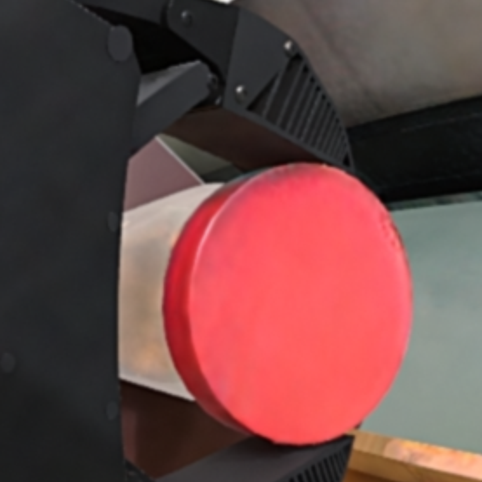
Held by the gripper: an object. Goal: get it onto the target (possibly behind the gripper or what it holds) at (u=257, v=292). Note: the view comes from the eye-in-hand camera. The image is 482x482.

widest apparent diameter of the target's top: 216 px
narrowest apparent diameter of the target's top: 176 px
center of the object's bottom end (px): (282, 303)
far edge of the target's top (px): (339, 292)
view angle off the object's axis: 33 degrees
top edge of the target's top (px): (261, 183)
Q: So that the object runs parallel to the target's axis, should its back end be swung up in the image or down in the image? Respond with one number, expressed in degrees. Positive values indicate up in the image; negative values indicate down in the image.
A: 0
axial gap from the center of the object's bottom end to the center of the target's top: 20.3 mm
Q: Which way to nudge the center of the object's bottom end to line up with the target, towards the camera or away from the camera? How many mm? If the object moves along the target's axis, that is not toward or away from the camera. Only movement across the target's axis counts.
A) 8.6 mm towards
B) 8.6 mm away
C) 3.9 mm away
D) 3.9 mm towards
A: C
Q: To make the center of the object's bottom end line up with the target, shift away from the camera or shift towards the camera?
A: away
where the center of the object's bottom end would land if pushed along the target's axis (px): (246, 303)
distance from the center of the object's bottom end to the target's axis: 5.1 mm
